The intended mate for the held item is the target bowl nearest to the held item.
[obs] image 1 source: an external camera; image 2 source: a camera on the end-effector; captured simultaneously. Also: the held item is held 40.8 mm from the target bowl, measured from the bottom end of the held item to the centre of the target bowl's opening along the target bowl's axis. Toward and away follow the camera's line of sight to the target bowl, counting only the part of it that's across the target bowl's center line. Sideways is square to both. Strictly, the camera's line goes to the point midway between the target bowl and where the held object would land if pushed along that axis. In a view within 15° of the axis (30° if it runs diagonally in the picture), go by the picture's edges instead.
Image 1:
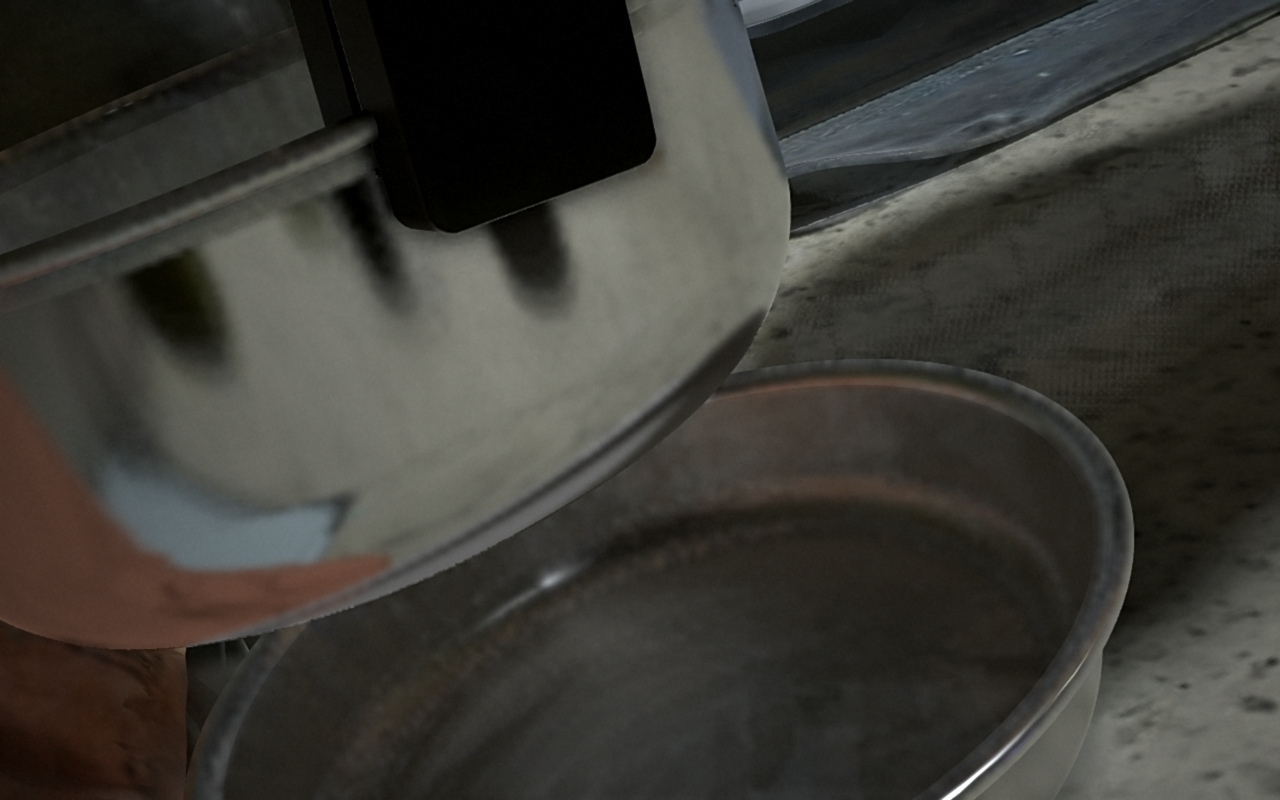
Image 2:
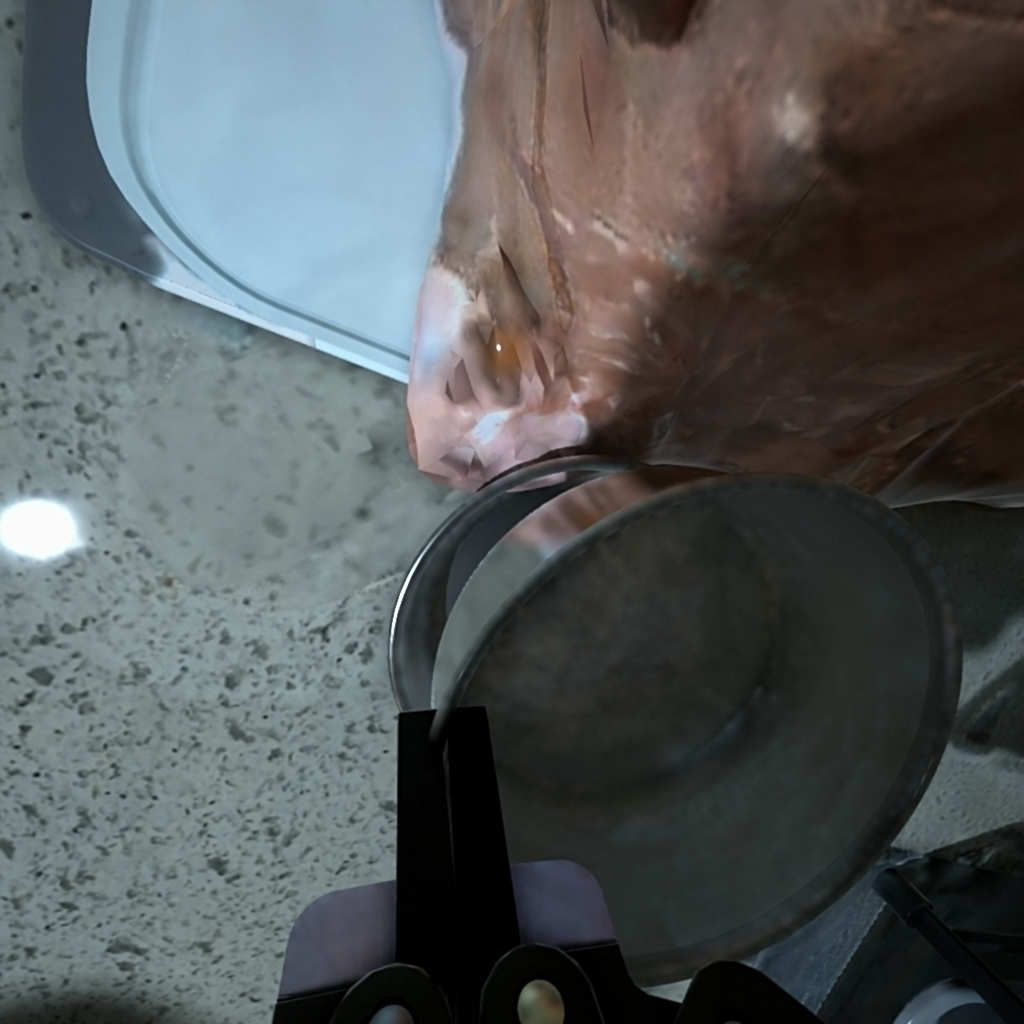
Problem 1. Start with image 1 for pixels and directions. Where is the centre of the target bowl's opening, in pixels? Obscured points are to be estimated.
(633, 591)

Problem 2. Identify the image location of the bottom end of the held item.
(405, 420)

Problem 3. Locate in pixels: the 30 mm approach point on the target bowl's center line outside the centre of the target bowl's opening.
(556, 405)

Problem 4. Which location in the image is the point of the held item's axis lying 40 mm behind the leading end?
(258, 105)

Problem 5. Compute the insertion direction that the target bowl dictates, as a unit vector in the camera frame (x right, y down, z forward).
[0.34, 0.86, 0.38]

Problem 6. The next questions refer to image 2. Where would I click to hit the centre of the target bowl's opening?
(581, 643)

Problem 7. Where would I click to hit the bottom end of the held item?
(624, 650)

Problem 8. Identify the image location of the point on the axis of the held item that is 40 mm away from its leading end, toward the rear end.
(713, 756)

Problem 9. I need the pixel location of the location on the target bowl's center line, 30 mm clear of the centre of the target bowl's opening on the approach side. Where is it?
(616, 694)

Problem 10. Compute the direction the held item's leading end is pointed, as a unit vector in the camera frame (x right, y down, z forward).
[-0.22, -0.26, 0.94]

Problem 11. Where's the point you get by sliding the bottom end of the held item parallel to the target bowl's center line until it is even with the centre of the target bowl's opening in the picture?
(574, 588)

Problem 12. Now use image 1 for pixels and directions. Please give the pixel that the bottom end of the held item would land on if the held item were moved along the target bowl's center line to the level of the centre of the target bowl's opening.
(530, 689)

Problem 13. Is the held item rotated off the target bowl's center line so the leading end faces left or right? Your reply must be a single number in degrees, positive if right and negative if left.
0

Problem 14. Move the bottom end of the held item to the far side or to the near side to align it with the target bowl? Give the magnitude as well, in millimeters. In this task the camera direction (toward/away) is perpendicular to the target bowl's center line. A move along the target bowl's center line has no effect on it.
Far side, 12 mm

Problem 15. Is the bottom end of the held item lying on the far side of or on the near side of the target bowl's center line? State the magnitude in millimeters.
Near side, 12 mm

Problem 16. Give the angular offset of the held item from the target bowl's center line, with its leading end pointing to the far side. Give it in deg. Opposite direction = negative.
-1

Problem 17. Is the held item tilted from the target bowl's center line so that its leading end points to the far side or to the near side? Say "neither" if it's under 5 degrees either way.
neither

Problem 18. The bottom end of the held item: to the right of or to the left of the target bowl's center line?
Left

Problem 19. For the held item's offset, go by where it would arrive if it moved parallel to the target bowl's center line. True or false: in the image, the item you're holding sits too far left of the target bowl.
True

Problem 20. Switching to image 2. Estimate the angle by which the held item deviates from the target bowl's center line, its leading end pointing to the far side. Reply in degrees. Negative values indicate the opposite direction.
0
